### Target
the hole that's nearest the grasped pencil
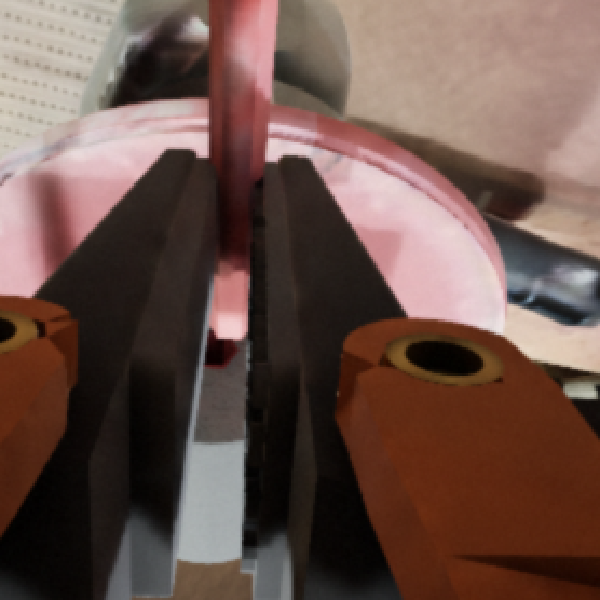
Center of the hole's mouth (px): (211, 348)
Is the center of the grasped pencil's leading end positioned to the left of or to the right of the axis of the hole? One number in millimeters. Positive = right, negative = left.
3.1
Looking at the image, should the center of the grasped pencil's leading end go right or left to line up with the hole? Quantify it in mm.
3.1 mm left
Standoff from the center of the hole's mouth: 12.3 mm
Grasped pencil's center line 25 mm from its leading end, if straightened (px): (235, 213)
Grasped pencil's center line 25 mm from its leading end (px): (234, 214)
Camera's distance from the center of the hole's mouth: 14.3 cm
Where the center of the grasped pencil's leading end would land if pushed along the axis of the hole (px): (228, 366)
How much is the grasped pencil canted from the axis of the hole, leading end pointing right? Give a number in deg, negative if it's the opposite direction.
0
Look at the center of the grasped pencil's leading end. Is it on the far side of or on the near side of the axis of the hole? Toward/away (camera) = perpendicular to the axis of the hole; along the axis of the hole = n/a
Near side
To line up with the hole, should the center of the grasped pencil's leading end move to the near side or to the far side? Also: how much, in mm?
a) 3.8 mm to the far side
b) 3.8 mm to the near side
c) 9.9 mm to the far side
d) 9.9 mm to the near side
a
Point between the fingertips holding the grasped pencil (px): (233, 233)
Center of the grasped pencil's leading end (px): (230, 323)
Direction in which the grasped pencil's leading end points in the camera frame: [-0.05, 0.61, 0.79]
